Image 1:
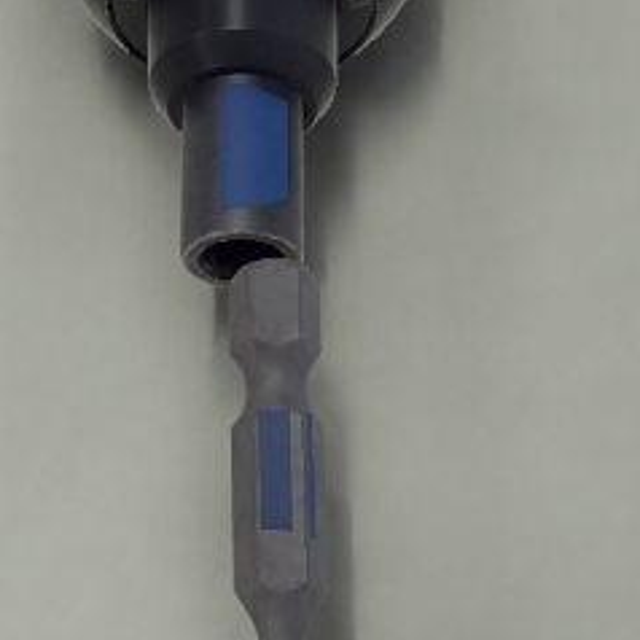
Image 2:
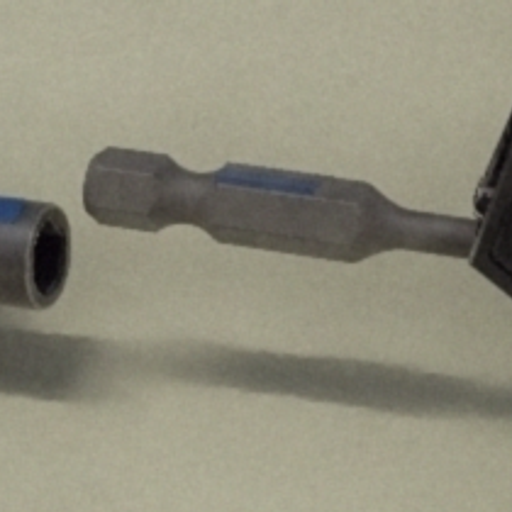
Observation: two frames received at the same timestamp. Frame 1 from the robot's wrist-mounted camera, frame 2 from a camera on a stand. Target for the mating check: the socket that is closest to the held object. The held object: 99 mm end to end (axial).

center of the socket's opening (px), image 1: [242, 261]
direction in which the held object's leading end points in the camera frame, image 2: [-0.91, -0.22, 0.36]
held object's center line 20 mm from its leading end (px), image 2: [302, 214]
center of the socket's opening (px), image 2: [50, 257]
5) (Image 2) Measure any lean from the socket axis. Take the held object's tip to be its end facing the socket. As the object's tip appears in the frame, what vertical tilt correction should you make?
Tip tilted down
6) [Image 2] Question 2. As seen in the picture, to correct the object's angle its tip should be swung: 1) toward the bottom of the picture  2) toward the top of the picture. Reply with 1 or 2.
1
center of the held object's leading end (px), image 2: [92, 183]
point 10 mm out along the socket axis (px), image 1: [242, 372]
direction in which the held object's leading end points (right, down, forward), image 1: [-0.02, -0.98, 0.21]
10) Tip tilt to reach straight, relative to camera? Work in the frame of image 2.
4° away from the camera.
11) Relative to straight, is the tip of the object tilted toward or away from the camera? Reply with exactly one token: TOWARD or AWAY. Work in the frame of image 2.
TOWARD
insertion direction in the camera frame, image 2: [-0.89, -0.18, 0.43]
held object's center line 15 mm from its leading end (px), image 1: [278, 457]
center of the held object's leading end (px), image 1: [273, 271]
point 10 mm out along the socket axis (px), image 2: [147, 268]
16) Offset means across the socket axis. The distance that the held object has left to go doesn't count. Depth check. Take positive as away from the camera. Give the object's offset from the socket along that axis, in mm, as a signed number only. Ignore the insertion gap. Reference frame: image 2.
-2.4
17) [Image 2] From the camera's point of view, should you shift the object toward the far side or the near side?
The far side
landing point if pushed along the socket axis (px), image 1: [273, 218]
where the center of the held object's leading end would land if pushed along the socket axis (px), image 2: [47, 179]
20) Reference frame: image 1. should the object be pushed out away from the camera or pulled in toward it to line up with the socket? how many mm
pushed out away from the camera, 7.1 mm
